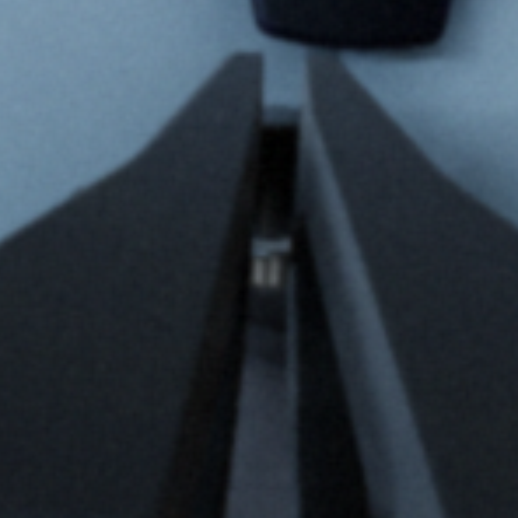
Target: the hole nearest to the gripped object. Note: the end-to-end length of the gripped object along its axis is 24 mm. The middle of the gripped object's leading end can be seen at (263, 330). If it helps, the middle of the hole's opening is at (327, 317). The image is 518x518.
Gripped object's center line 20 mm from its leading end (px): (276, 153)
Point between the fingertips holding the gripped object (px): (278, 115)
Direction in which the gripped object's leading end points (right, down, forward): [-0.04, 0.82, 0.57]
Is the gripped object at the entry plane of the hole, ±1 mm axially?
Yes
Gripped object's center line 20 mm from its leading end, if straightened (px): (273, 157)
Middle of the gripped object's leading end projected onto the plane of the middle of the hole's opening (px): (263, 336)
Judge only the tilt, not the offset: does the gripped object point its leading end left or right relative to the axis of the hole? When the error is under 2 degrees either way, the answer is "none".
none
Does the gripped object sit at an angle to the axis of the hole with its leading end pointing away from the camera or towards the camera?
Towards
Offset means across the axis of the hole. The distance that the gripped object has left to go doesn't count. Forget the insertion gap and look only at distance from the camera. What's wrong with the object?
Too close to the camera.
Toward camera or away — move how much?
3.9 mm away from the camera.
